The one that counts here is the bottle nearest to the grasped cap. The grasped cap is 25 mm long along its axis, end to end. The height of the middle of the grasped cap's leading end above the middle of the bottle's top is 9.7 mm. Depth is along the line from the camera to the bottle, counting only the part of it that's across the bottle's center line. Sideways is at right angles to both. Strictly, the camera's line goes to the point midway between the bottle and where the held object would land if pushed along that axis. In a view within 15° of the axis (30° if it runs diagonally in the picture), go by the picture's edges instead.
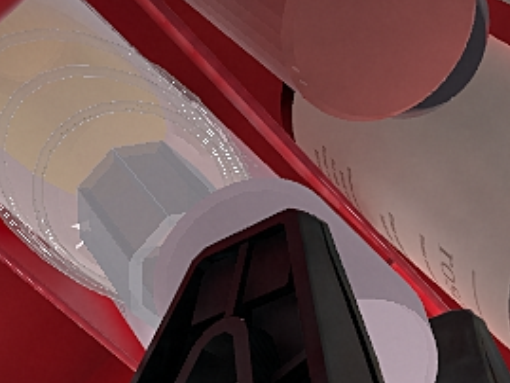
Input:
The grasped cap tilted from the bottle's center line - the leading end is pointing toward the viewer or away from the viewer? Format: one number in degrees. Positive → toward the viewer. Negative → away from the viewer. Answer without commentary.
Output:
2

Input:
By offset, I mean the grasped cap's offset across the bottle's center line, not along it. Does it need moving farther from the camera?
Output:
Yes.

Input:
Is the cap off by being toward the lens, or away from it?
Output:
Toward the lens, 3 mm.
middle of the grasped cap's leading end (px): [248, 268]
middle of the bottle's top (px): [196, 274]
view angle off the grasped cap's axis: 38°
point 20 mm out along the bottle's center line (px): [267, 363]
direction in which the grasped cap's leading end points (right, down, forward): [-0.38, -0.44, 0.81]
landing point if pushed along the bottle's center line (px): [214, 229]
